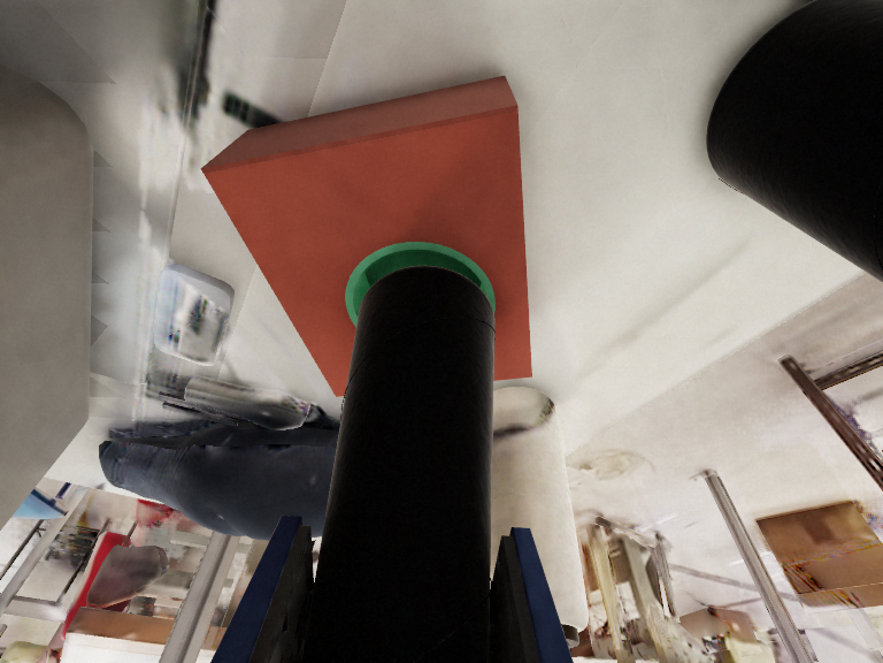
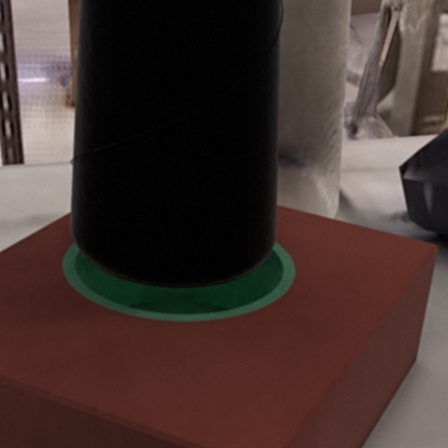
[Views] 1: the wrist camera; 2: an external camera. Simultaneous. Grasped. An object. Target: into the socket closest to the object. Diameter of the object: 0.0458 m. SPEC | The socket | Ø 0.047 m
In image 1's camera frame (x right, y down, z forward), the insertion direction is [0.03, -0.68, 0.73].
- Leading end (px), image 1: [427, 315]
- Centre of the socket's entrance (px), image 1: [421, 307]
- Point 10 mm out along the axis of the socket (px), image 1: [419, 327]
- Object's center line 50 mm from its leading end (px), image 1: [415, 444]
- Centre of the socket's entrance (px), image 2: [180, 262]
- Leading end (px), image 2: [174, 245]
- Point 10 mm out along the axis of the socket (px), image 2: [180, 221]
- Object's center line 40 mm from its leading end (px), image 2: [180, 65]
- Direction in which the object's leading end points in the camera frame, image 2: [-0.10, 0.83, 0.55]
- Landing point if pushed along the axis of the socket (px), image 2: [174, 257]
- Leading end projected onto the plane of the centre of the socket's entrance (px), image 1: [428, 309]
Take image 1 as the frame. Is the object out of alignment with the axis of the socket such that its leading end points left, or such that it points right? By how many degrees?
Right, 1°
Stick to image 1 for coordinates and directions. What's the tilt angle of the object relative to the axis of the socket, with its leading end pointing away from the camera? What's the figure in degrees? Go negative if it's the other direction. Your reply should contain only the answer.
-1
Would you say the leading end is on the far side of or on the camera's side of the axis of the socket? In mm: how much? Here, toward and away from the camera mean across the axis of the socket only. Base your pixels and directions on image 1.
Far side, 1 mm
